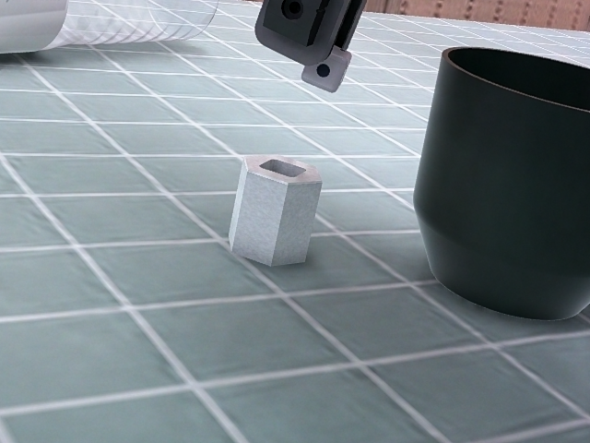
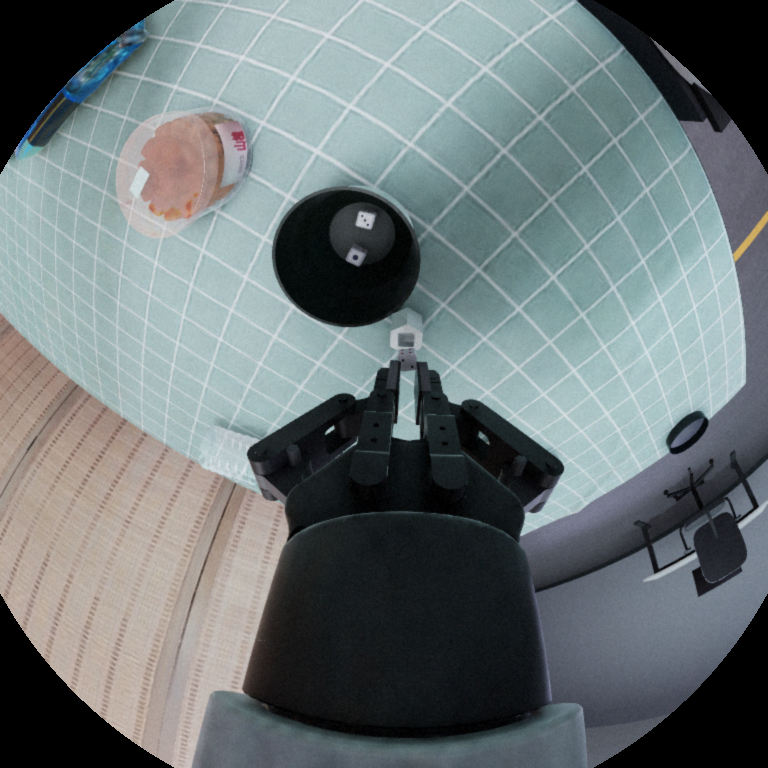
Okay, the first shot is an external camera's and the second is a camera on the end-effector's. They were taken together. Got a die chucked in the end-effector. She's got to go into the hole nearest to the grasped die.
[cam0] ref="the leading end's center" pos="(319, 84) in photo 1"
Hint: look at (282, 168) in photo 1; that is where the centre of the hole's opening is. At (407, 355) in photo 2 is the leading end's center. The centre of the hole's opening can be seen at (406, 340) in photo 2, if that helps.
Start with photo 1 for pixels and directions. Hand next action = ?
Tilt the die's tail end 8.9° to the left and 3.3° away from the viewer, pivoting on its leading end. Turn it 11.5° clockwise, as seen from its tail end. Move the die 6 mm to the left and 3 mm away from the viewer. Then push it straight in.
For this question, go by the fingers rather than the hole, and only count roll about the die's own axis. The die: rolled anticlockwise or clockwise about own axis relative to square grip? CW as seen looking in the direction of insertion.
Anticlockwise
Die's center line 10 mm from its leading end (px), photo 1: (331, 52)
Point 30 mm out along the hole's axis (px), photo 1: (302, 73)
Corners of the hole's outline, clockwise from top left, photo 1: (257, 166), (272, 158), (308, 169), (293, 178)
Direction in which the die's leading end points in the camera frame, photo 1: [-0.34, 0.85, 0.40]
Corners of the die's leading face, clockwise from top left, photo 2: (397, 348), (415, 346), (417, 362), (400, 364)
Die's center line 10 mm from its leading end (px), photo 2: (407, 362)
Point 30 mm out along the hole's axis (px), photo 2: (405, 364)
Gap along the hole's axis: 29 mm
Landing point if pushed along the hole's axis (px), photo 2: (408, 332)
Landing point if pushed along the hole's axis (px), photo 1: (300, 174)
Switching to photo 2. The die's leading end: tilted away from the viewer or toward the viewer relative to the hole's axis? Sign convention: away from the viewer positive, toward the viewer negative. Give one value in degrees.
+9.5
